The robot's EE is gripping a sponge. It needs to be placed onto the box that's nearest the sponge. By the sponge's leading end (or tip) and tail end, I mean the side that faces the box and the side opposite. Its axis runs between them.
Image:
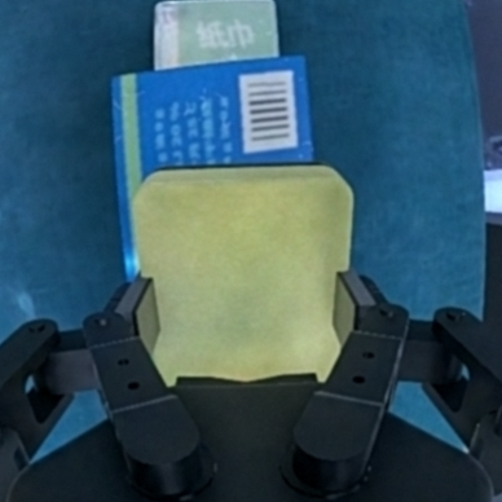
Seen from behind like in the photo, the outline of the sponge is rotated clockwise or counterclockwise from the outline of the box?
clockwise
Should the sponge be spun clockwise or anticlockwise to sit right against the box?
anticlockwise
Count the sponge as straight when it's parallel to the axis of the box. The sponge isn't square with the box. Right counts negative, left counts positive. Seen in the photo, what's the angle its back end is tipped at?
5°
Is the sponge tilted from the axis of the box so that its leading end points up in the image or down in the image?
up
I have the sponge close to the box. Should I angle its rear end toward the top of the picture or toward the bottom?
Top
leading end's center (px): (245, 291)
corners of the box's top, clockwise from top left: (110, 67), (305, 55), (326, 440), (156, 459)
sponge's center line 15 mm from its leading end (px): (246, 311)
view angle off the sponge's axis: 30°
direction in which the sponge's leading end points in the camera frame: [-0.01, -0.32, 0.95]
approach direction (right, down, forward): [-0.10, -0.05, 0.99]
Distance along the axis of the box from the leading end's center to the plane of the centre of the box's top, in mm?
Can't tell exactly from nearly end-on: about 36 to 58 mm. A side view would settle it.
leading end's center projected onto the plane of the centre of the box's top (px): (237, 273)
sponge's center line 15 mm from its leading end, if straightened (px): (249, 301)
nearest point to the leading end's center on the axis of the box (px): (230, 293)
